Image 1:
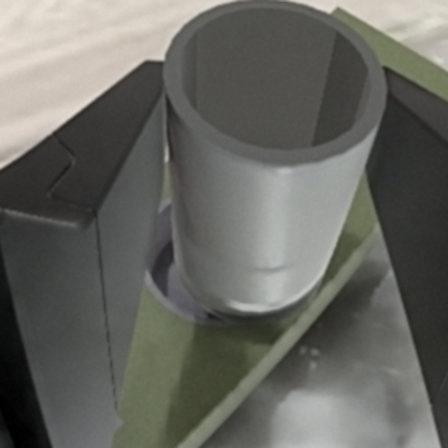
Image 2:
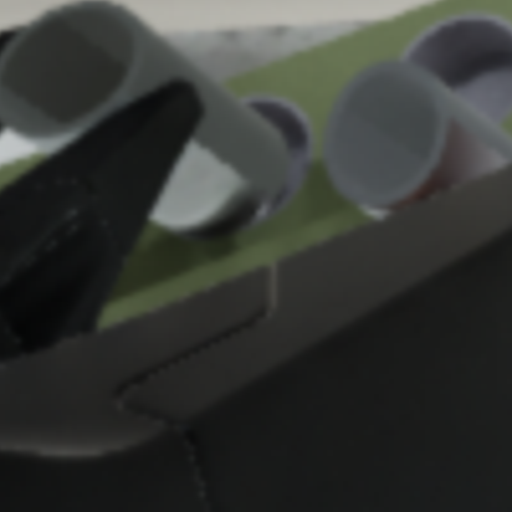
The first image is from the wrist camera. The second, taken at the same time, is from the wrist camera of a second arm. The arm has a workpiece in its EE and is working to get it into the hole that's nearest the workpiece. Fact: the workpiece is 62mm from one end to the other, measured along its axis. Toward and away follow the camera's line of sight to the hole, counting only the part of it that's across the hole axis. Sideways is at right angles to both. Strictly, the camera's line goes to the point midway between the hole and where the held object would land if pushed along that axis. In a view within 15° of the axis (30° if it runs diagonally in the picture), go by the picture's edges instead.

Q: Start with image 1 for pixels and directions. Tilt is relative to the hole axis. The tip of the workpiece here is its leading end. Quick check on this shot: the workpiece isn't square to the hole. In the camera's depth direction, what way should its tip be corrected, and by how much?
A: Away from the camera, 2°
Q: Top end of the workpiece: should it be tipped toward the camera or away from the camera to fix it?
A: toward
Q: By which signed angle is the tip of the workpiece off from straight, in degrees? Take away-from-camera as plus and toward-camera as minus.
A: -2°
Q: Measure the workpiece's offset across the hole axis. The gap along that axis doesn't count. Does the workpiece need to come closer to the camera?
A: No.
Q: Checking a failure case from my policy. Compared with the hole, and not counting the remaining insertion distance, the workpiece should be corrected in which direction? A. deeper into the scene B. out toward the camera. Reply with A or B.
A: A
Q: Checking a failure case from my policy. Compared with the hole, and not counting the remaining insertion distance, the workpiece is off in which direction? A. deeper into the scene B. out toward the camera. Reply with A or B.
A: B
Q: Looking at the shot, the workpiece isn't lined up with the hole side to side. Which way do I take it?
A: Left
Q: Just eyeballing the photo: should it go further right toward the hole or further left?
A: It should go further left.
